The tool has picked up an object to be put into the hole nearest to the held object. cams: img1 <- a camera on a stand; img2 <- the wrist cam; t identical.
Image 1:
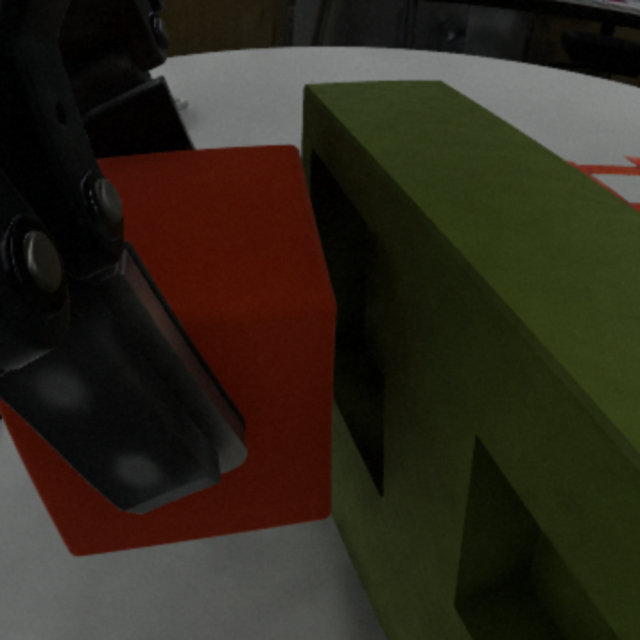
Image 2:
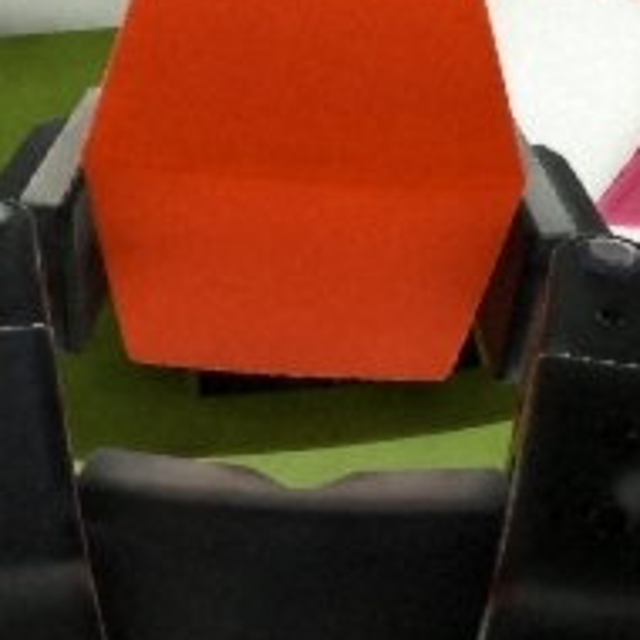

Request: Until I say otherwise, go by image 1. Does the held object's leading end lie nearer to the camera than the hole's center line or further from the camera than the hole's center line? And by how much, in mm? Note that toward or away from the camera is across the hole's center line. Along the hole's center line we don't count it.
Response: nearer, 6 mm
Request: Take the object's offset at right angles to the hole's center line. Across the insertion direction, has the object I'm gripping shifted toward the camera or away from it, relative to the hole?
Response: It has shifted toward the camera.
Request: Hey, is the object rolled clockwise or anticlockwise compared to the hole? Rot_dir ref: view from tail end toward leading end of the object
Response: clockwise
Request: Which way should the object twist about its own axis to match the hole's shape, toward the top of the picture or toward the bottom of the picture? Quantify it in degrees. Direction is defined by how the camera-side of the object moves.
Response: up, 7 degrees
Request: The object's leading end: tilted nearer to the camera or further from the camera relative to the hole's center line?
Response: nearer
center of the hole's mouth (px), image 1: (341, 315)
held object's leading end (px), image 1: (310, 327)
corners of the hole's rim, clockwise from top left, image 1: (311, 145), (390, 255), (383, 501), (312, 351)
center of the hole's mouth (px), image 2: (327, 261)
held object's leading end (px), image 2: (294, 250)
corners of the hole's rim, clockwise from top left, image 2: (187, 169), (438, 145), (500, 362), (186, 398)
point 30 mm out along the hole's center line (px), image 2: (321, 148)
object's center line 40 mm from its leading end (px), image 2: (307, 81)
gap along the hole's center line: 7 mm
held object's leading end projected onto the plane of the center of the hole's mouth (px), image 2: (296, 275)
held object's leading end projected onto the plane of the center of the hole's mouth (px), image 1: (349, 320)
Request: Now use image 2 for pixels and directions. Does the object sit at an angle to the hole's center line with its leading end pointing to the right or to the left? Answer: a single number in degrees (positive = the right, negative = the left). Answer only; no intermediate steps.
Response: -6
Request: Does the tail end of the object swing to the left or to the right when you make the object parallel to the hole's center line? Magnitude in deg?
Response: left, 6 degrees
